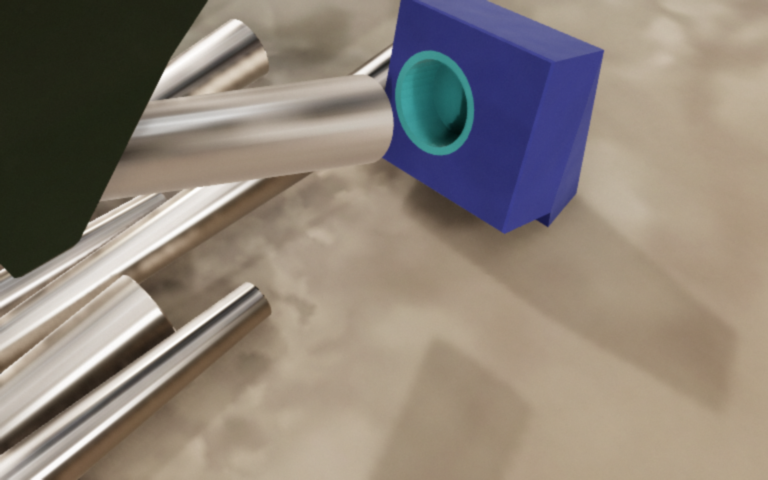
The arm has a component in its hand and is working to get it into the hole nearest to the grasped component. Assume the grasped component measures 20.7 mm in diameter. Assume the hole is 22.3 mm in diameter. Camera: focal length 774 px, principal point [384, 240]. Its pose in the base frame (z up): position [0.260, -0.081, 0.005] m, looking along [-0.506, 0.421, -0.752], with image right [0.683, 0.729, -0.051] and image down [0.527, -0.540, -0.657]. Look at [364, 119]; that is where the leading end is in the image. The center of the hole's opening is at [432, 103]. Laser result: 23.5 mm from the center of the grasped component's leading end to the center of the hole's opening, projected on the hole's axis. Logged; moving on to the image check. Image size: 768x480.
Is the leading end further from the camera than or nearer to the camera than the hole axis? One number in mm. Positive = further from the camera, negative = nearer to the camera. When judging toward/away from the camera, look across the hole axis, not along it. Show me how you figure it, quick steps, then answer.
Leading end at [364, 119], hole at [432, 103]
Gap along the axis ≈ 23.5 mm
Pushed straight in, it lands at [431, 102]
Its miss has a component of 1.3 px further from the camera
Scale that way ≈ 2.9 px/mm
Offset = 1.3 / 2.9 = 0.4 mm
So: 0.4
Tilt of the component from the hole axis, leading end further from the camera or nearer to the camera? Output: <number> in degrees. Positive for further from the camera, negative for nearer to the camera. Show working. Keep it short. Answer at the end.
Leading end at [364, 119]
50 mm back along its center line: [169, 145]
If it were straight, that would be at [177, 167]
The difference has a component of 2.9 px further from the camera
At about 2.5 px/mm, that's 2.9 / 2.5 = 1.2 mm
Its back end leans asin(1.2 / 50) = 1° that way, so its leading end points nearer to the camera
So: -1
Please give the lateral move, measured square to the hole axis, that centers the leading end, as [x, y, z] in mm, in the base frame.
[0.7, -0.1, -0.2]
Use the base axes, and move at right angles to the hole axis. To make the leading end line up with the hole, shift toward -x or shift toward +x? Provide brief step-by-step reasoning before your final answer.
Move toward the bottom of the picture ≈ 0.6 mm, along [0.60, -0.27, -0.76]
Move further from the camera ≈ -0.5 mm, along [-0.80, -0.20, -0.56]
x: 0.6 × 0.6 + -0.5 × -0.8 = 0.8 mm
So: +x
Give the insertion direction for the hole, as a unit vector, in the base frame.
[0.00, 0.94, -0.34]
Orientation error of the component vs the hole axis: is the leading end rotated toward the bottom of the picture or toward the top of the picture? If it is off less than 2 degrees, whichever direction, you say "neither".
down
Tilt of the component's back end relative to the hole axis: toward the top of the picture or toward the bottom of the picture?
up
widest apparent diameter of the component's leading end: 89 px
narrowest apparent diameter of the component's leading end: 57 px
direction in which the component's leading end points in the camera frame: [0.74, -0.20, 0.64]
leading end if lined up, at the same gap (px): [366, 121]
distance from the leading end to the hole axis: 0.7 mm
